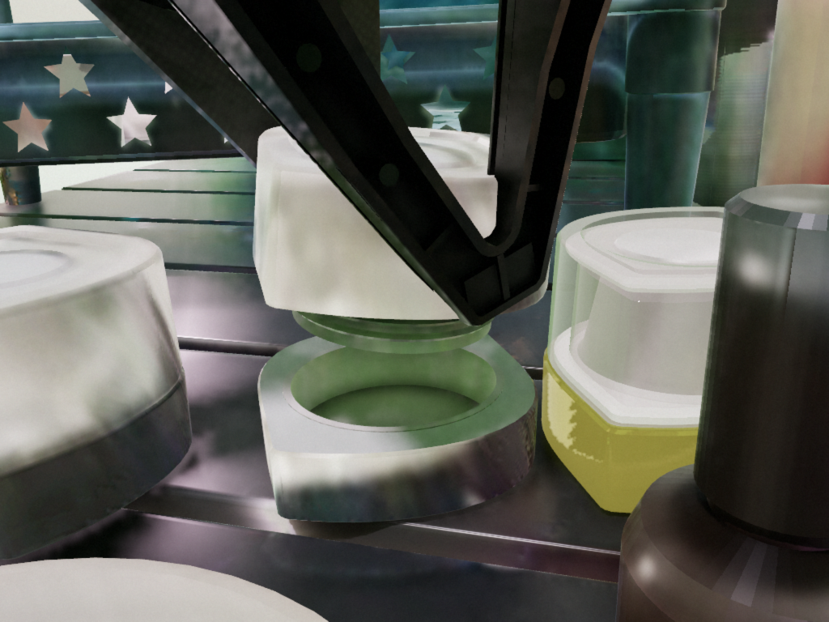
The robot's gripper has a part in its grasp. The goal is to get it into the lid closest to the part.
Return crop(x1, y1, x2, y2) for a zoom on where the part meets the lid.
crop(210, 210, 610, 610)
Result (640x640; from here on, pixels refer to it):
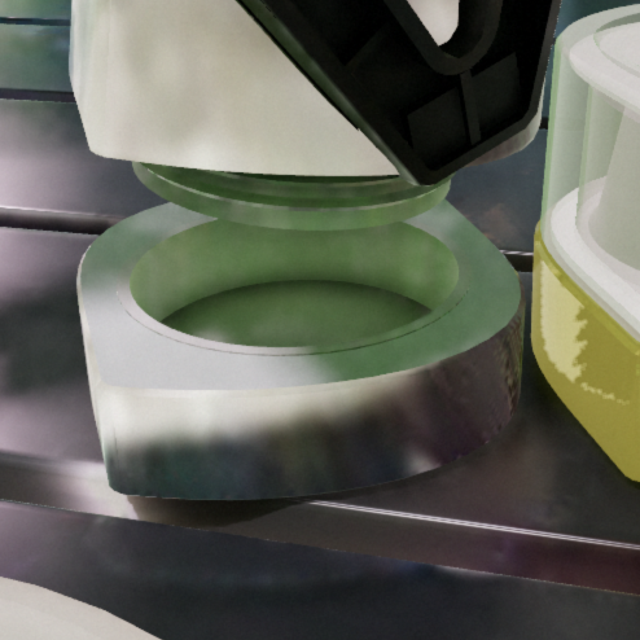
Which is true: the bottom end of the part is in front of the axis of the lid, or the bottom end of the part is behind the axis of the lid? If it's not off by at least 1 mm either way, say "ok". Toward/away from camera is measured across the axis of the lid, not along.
ok
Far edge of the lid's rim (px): (292, 206)
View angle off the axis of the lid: 65.6°
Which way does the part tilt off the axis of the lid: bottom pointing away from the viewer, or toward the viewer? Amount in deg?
Away, 1.3°
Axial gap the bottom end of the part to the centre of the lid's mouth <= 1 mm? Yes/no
No
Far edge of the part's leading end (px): (290, 115)
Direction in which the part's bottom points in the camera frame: [-0.08, 0.93, 0.35]
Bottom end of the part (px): (292, 166)
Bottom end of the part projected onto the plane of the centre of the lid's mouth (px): (296, 268)
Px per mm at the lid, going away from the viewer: 3.6
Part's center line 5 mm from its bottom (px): (295, 124)
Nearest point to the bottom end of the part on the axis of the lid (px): (290, 165)
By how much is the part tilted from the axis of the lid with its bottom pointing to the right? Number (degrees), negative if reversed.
-6.0
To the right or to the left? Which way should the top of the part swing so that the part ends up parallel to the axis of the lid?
Left
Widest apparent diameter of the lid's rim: 327 px
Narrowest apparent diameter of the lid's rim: 135 px
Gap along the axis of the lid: 1.3 cm
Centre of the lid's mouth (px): (294, 267)
